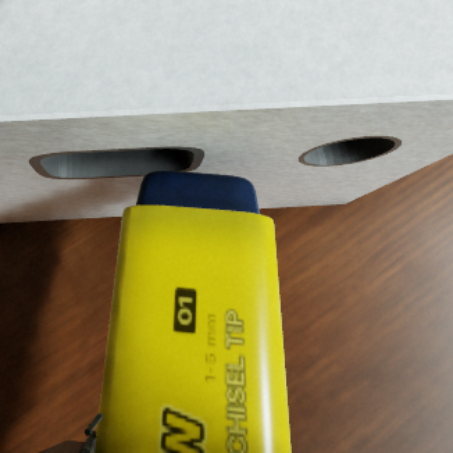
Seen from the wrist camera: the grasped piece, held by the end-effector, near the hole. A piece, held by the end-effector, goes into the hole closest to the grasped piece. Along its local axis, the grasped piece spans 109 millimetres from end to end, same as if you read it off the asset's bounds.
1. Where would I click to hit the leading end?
[197, 181]

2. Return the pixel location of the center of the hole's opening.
[118, 164]

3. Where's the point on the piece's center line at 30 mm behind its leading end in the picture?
[191, 386]

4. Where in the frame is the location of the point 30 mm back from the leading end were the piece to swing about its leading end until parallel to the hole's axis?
[217, 383]

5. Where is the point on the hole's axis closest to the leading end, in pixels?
[119, 184]

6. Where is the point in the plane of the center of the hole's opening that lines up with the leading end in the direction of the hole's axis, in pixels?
[195, 162]

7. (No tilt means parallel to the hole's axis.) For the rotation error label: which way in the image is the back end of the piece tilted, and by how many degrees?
Left, 8°

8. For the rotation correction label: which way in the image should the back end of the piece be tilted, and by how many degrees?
Right, 8°

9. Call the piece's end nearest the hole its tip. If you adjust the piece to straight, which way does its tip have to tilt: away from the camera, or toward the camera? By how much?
Toward the camera, 9 degrees

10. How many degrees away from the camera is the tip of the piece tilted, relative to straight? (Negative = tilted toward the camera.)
9°

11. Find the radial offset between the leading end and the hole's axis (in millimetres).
13.3 mm
